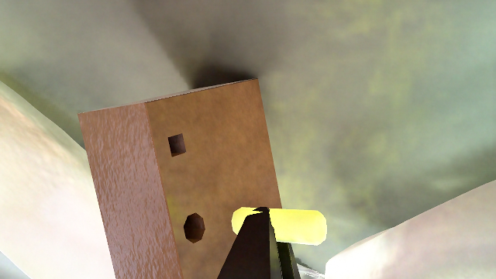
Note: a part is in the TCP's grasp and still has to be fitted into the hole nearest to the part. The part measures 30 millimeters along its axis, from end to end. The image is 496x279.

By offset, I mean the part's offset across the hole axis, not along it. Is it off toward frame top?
Yes
